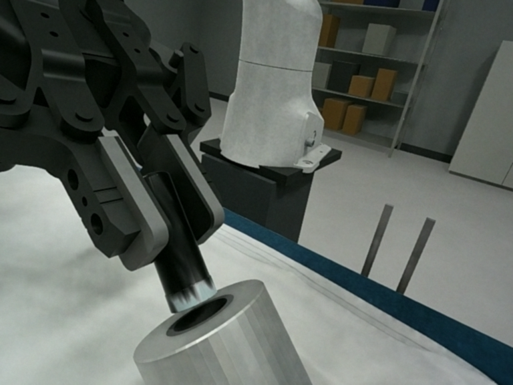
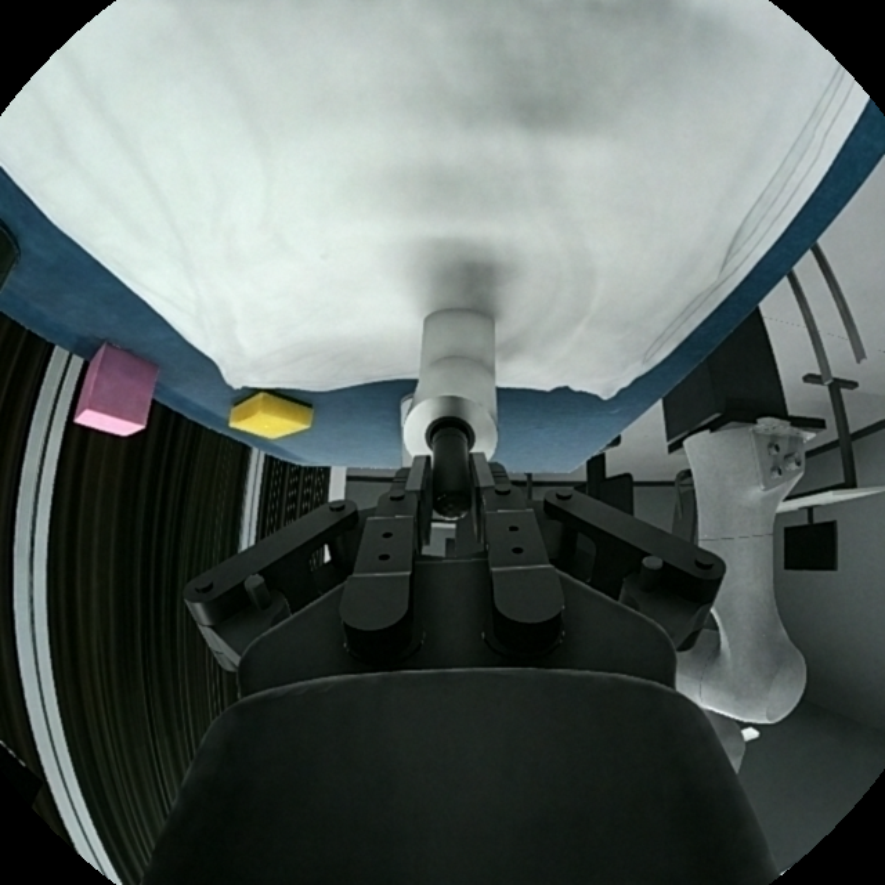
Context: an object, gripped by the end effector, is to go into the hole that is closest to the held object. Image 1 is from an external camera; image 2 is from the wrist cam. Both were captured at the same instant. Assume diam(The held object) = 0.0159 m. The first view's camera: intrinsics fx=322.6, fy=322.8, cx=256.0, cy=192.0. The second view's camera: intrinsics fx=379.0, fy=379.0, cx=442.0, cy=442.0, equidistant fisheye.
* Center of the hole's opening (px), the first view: (200, 313)
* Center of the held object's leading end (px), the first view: (194, 302)
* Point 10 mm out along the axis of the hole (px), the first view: (187, 286)
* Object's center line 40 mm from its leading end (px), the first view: (152, 190)
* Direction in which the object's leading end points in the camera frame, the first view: [0.38, 0.92, -0.09]
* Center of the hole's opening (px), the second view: (450, 438)
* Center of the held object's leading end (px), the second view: (449, 441)
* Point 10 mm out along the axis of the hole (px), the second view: (448, 449)
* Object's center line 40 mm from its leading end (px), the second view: (451, 499)
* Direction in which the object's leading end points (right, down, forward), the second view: [-0.01, -0.54, 0.84]
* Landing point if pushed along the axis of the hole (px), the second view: (450, 437)
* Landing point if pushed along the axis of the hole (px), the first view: (200, 313)
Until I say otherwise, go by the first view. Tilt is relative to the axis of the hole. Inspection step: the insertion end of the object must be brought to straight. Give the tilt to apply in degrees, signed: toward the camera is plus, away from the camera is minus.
-3°
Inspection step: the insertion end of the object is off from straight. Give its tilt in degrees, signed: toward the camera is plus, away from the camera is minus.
3°
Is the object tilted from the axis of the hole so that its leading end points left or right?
Left
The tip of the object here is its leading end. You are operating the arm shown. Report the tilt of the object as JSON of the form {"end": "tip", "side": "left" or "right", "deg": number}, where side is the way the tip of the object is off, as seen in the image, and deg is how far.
{"end": "tip", "side": "left", "deg": 5}
